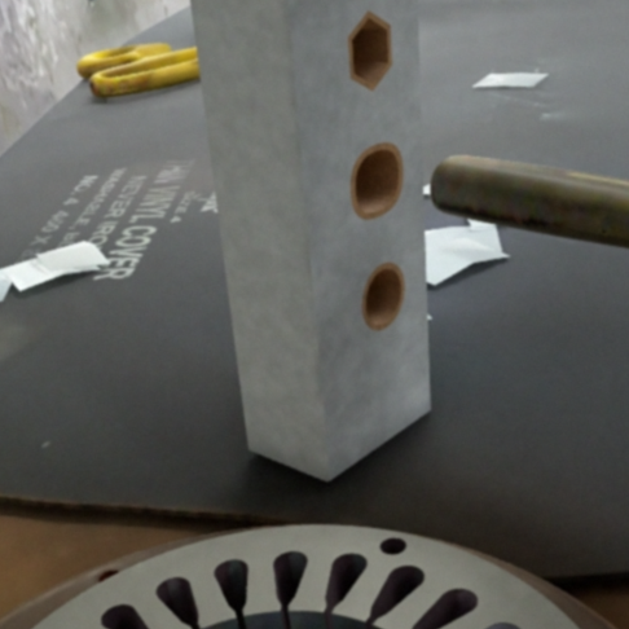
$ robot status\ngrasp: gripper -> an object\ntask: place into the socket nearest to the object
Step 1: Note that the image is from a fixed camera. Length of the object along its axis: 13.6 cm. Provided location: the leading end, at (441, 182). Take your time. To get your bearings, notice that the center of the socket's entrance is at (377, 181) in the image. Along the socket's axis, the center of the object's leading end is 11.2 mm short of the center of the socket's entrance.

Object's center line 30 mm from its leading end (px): (582, 206)
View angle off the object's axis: 57°
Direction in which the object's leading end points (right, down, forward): [-0.74, -0.27, 0.62]
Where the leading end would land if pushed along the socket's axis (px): (395, 175)
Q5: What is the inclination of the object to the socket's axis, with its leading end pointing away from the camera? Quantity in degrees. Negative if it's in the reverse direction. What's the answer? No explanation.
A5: -1
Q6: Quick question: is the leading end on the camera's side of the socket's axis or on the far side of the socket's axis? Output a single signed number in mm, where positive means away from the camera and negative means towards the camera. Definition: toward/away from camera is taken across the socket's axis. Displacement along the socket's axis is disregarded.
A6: 5.7
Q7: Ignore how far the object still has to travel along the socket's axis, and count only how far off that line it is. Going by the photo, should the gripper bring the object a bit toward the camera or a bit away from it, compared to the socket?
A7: A bit toward the camera, 5.7 mm.
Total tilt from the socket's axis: 1°
